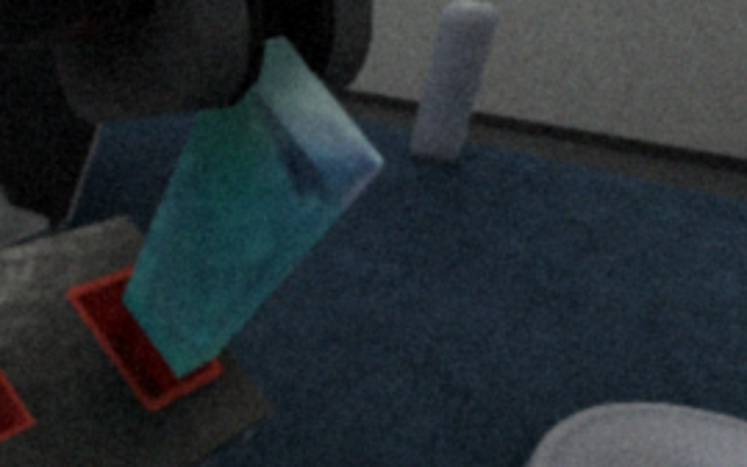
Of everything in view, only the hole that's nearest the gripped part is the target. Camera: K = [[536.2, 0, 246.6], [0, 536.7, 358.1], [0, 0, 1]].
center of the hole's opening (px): (146, 331)
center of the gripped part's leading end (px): (168, 328)
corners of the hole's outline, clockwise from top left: (75, 296), (144, 271), (215, 365), (149, 401)
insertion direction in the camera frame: [-0.38, 0.49, 0.79]
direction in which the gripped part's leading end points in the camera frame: [-0.39, 0.38, 0.84]
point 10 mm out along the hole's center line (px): (163, 293)
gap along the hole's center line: 4 mm
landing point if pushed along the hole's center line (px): (162, 341)
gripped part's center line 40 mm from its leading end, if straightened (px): (290, 86)
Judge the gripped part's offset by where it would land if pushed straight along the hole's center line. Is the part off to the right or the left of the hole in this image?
The right
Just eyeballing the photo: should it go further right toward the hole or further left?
It should go further left.
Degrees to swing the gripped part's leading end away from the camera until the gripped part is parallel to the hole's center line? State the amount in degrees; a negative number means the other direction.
-6
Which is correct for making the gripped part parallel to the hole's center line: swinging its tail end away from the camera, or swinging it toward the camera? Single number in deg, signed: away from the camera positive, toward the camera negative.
+6
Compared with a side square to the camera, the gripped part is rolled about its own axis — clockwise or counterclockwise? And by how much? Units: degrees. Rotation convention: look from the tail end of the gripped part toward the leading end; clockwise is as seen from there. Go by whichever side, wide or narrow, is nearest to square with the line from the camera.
clockwise, 25°
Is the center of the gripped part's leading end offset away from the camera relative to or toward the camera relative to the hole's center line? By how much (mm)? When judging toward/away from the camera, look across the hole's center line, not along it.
0 mm
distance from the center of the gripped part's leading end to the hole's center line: 3 mm
